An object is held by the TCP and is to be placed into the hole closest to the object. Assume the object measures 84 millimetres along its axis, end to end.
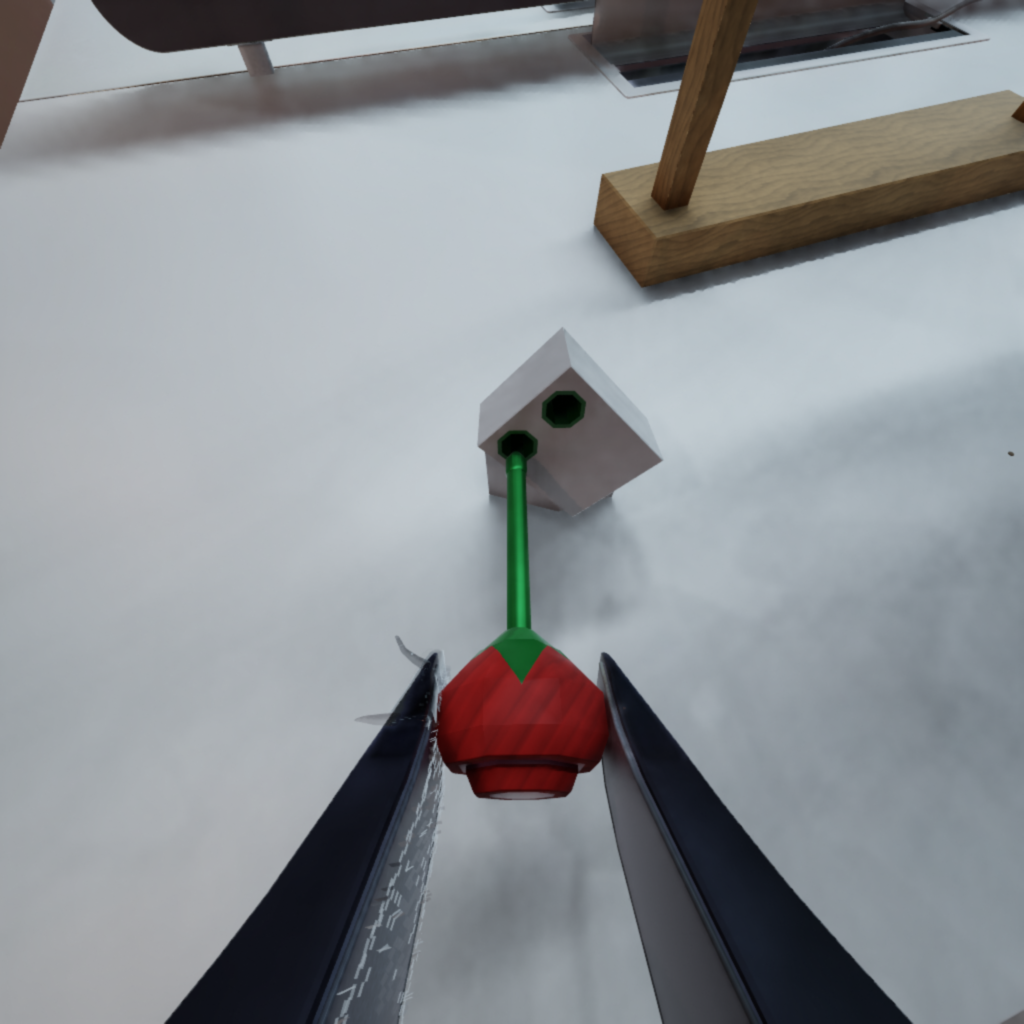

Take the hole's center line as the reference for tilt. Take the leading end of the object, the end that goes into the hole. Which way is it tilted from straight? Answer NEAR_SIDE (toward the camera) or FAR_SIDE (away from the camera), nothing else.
NEAR_SIDE

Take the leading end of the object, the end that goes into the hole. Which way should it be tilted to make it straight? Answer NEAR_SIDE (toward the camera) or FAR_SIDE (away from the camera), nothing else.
FAR_SIDE

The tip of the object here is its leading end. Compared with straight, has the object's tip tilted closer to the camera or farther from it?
Closer to the camera.

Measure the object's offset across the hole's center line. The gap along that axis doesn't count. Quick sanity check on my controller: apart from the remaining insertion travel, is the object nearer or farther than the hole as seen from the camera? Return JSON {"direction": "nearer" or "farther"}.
{"direction": "farther"}

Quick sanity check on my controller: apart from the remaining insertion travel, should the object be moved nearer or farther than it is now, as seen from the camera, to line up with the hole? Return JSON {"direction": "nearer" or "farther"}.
{"direction": "nearer"}
